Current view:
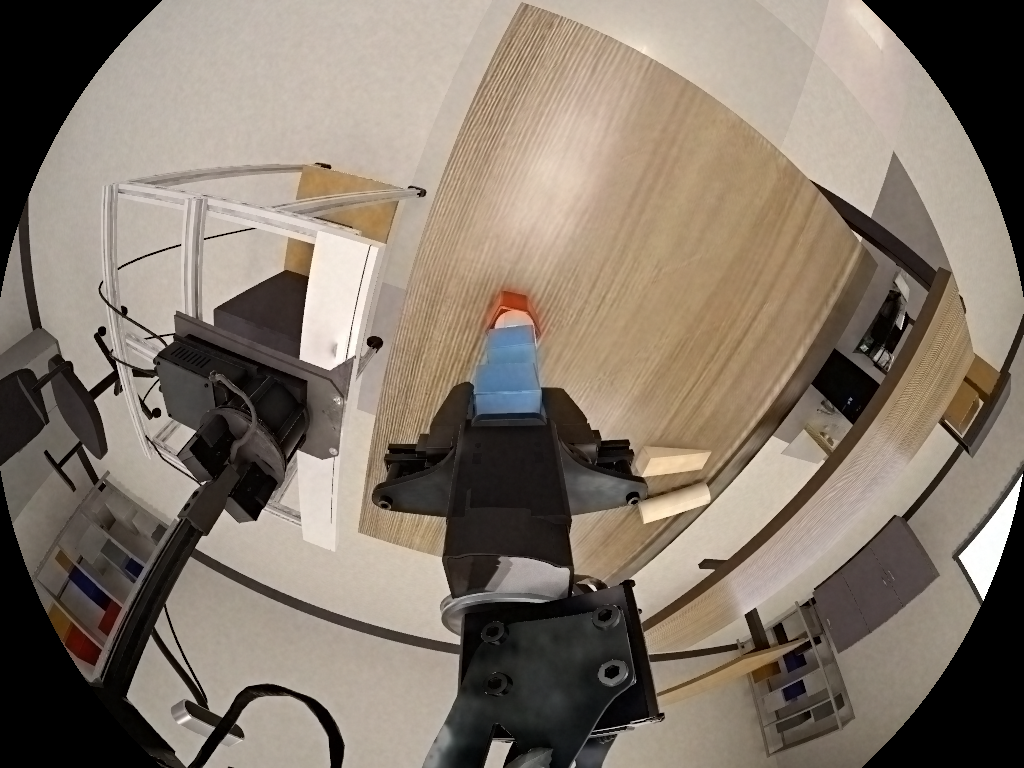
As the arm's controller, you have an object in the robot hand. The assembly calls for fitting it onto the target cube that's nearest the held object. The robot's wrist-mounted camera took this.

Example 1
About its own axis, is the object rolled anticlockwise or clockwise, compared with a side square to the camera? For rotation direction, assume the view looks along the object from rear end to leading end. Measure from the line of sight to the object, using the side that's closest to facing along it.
clockwise
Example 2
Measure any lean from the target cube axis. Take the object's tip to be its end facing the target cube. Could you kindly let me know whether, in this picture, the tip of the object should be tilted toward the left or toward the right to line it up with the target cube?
The tip should be tilted toward the right.
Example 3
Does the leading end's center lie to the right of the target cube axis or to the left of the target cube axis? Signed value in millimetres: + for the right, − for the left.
-3.6
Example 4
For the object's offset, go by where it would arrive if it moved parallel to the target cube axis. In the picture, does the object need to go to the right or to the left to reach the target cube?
It needs to go to the right.
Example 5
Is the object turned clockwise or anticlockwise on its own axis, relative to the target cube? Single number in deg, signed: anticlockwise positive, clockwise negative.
-7
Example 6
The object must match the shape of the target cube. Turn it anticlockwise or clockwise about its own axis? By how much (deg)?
anticlockwise, 7°
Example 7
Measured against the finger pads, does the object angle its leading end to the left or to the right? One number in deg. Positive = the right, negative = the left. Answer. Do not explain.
-2
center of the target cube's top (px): (513, 368)
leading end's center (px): (506, 388)
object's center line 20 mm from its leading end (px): (508, 410)
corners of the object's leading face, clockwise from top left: (475, 363), (535, 361), (534, 412), (479, 414)
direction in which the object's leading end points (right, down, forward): [-0.05, -0.48, 0.87]
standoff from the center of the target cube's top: 24.8 mm
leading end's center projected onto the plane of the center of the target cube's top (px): (507, 366)
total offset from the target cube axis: 3.9 mm
